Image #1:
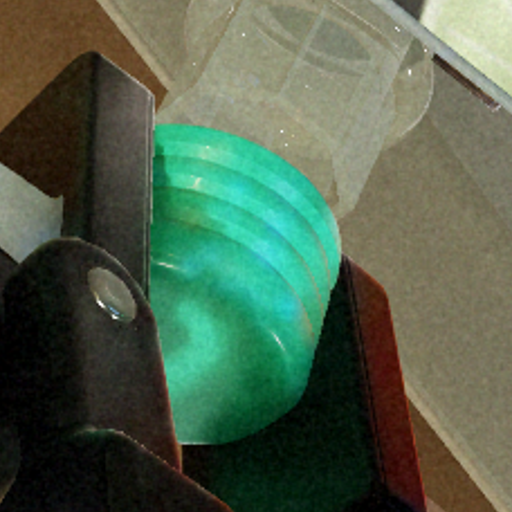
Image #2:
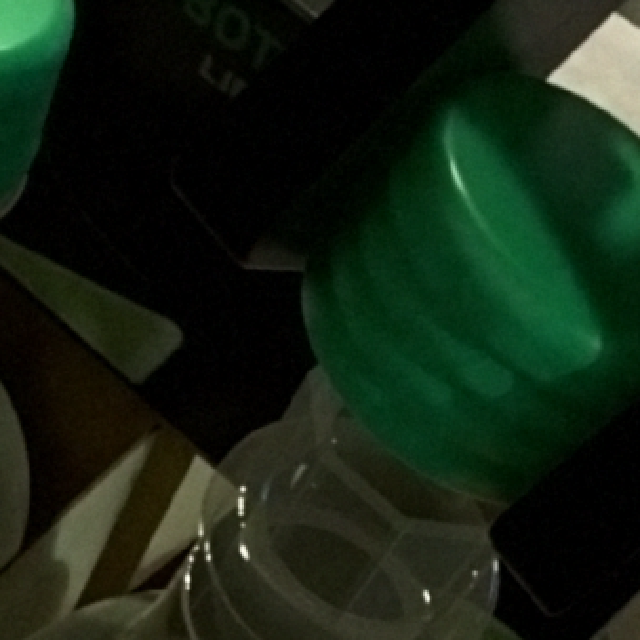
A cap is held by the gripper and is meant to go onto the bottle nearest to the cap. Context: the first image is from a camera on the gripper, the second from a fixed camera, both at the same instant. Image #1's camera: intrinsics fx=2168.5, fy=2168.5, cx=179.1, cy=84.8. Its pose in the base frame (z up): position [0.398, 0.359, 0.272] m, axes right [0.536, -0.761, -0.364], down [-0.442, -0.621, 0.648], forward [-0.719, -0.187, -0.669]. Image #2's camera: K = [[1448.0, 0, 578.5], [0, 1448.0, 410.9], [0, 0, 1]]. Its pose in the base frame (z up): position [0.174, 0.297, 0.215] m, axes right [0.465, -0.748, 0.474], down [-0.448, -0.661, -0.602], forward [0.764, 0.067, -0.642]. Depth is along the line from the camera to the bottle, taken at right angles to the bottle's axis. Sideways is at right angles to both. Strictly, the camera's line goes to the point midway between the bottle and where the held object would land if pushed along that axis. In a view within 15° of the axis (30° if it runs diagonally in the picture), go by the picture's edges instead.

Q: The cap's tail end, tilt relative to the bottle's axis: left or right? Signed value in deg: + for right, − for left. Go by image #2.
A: 7

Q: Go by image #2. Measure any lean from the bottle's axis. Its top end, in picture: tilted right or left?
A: right

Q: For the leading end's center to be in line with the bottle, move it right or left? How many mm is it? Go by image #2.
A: Right, 2 mm

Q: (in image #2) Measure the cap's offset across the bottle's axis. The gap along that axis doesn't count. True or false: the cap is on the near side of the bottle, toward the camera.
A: True

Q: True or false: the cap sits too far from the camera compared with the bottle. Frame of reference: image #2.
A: False
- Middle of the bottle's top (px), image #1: (252, 163)
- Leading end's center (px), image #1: (204, 219)
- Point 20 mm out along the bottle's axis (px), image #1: (174, 316)
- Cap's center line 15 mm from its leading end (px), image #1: (163, 344)
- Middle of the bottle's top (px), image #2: (433, 433)
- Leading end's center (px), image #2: (458, 357)
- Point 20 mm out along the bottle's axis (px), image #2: (555, 256)
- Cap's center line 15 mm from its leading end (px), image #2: (580, 225)
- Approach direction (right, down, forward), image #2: [-0.47, 0.60, 0.64]
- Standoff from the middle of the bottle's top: 8 mm
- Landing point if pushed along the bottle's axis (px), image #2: (412, 426)
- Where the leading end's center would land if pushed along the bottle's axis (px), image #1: (235, 158)
